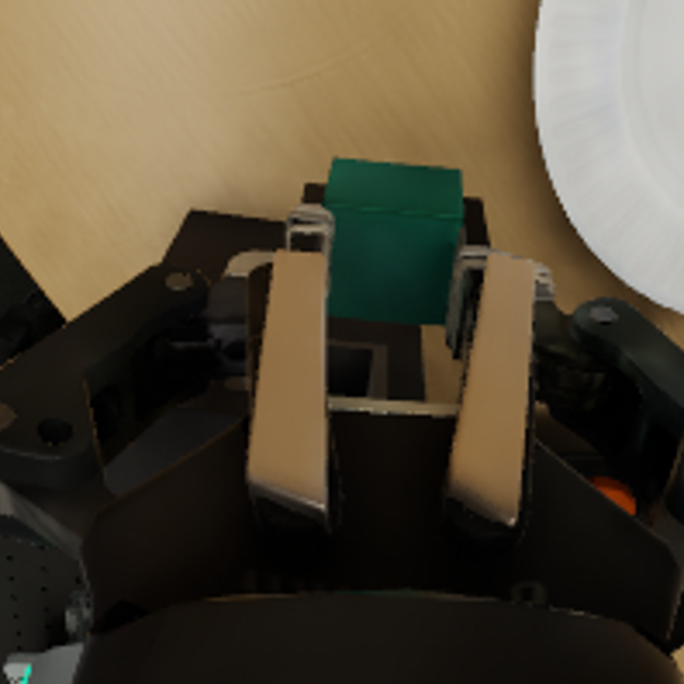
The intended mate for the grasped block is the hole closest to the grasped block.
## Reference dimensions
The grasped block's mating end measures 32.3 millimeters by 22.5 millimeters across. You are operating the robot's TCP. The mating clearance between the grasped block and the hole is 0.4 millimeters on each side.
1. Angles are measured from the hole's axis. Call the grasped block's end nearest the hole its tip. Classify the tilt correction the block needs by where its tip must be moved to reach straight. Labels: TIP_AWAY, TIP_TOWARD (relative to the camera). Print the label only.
TIP_TOWARD

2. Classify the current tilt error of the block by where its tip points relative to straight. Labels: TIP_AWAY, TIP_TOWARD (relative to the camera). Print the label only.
TIP_AWAY

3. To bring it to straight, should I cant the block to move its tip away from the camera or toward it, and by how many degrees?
Tip toward the camera, 9.6°

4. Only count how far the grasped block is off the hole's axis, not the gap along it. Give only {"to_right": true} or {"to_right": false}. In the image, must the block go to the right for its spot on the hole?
{"to_right": false}

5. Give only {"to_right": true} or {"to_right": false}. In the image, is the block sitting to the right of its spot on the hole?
{"to_right": true}

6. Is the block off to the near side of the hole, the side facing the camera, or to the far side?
far

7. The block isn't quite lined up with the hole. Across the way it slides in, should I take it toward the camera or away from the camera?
toward

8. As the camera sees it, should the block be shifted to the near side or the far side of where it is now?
the near side
